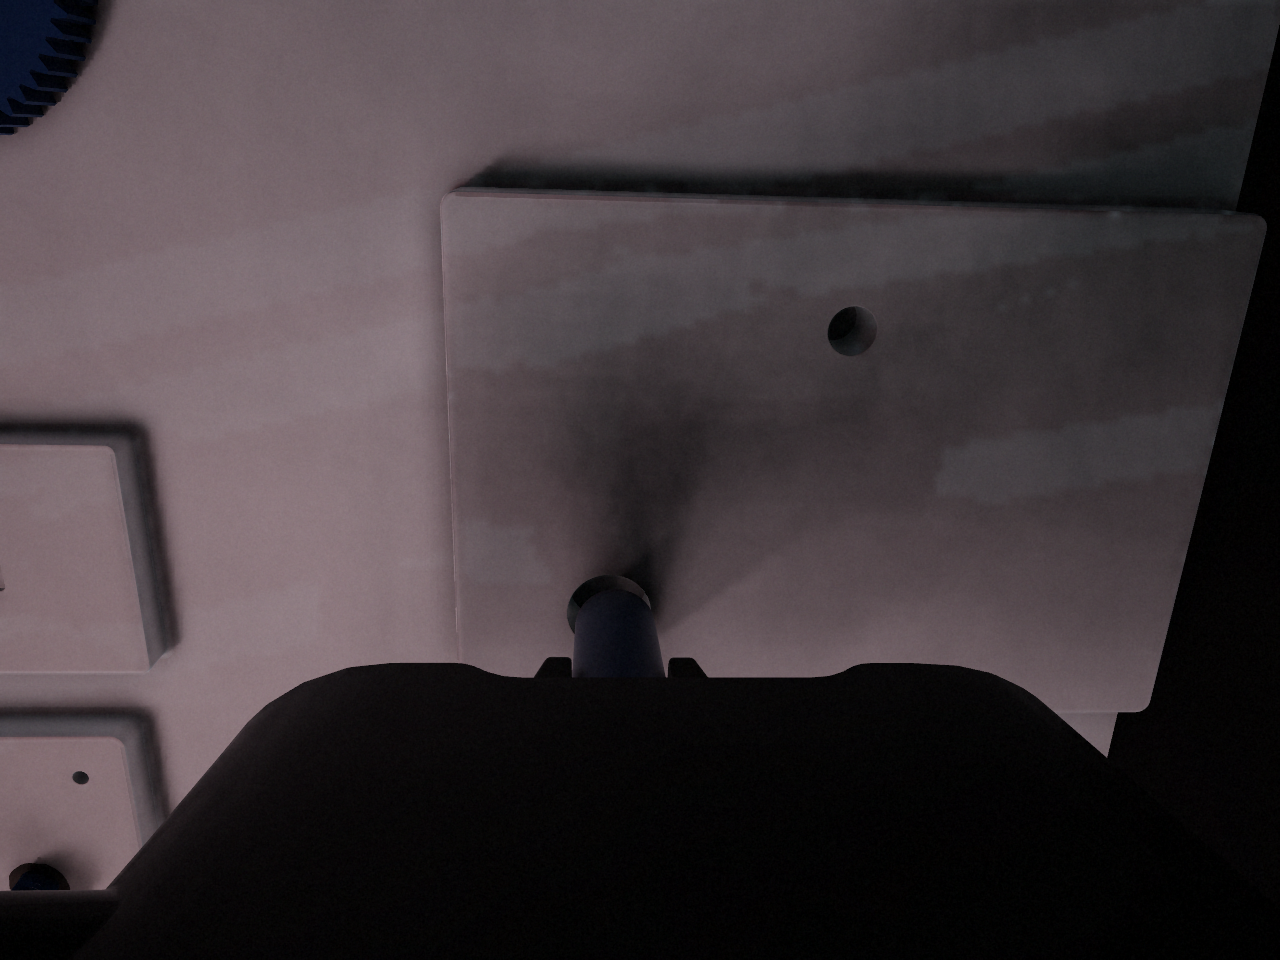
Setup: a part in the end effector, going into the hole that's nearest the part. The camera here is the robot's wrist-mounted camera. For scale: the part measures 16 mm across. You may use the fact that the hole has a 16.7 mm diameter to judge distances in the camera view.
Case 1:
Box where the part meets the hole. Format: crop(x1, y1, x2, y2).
crop(500, 530, 710, 740)
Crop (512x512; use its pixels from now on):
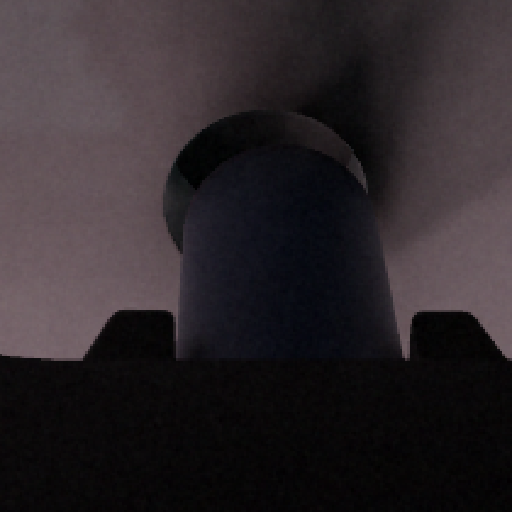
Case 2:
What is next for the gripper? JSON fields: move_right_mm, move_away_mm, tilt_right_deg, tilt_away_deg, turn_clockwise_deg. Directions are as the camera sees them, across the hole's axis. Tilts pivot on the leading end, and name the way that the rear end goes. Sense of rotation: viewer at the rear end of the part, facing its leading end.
{"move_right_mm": -1.0, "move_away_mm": -1.6, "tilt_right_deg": 0, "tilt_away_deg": 10, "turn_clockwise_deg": 0}
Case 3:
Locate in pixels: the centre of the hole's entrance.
(266, 202)
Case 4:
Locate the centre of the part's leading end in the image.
(280, 236)
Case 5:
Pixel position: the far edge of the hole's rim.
(270, 291)
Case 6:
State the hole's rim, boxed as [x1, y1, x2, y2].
[165, 110, 367, 291]
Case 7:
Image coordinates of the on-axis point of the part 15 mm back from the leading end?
(285, 301)
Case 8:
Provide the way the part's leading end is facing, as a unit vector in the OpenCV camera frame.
[-0.05, -0.18, 0.98]
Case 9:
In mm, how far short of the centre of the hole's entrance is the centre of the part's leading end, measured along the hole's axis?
3.0 mm
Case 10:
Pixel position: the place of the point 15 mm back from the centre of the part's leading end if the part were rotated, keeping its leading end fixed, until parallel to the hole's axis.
(286, 331)
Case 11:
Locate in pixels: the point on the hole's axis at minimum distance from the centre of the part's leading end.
(267, 219)
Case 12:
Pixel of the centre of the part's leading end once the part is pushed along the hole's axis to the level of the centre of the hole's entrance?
(279, 219)
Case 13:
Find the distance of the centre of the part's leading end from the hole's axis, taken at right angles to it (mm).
1.9
